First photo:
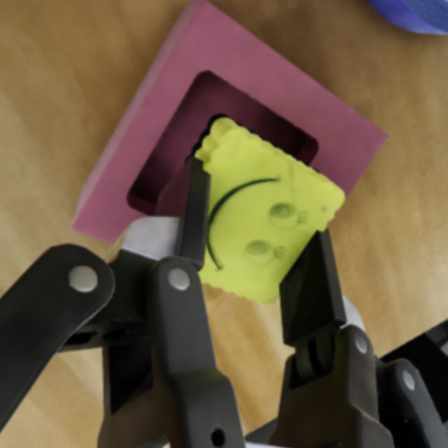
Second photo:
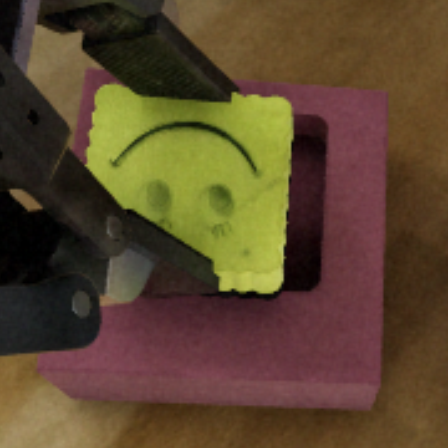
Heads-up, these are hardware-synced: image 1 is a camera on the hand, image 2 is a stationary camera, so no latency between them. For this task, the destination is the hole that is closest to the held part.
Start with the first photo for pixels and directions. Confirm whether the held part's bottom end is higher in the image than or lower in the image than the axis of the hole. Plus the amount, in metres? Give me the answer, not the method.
0.0099 m lower
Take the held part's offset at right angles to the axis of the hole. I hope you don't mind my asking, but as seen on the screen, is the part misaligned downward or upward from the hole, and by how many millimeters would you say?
Downward, 9.9 mm
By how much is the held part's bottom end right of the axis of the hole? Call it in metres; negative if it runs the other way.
+0.0020
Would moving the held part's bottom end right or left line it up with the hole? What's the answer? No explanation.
Left
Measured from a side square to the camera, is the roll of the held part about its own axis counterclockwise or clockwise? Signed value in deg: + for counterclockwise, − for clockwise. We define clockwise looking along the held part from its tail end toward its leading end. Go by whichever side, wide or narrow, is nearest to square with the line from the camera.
+29
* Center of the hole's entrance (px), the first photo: [228, 172]
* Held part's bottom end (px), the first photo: [237, 200]
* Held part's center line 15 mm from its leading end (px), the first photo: [248, 218]
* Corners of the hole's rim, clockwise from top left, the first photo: [202, 64], [323, 143], [248, 257], [121, 204]
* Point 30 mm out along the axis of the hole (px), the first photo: [250, 205]
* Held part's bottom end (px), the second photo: [196, 210]
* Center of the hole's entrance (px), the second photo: [225, 194]
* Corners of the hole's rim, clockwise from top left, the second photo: [136, 101], [329, 115], [319, 293], [111, 282]
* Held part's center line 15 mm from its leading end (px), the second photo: [189, 187]
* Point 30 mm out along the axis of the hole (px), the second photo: [215, 144]
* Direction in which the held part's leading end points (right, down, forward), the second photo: [-0.12, 0.32, 0.94]
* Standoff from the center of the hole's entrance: 0.0045 m
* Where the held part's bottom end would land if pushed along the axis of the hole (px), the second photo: [198, 216]
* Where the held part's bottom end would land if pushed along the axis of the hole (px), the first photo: [234, 195]
